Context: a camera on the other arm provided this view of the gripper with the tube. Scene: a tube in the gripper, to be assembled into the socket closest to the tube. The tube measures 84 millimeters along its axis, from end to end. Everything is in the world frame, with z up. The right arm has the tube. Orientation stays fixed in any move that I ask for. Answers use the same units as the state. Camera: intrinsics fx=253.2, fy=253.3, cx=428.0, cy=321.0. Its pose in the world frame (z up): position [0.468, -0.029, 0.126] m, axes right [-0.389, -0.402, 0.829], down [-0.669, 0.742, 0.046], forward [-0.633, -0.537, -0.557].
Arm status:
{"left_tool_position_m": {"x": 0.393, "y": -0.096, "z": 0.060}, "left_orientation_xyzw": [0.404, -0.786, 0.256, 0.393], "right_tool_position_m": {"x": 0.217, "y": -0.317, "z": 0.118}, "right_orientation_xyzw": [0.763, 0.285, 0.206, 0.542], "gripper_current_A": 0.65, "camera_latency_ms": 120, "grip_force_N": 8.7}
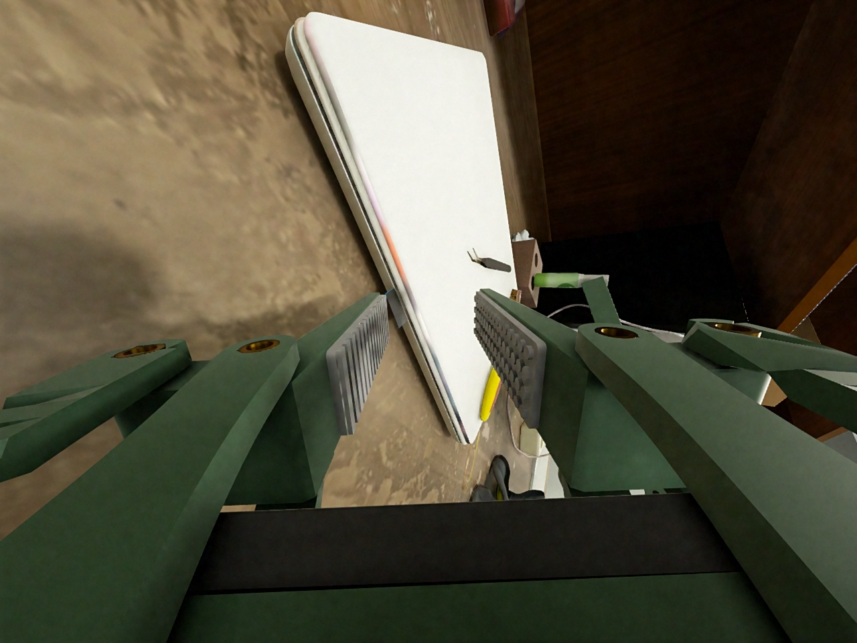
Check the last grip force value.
8.7 N
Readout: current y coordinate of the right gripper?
-0.317 m
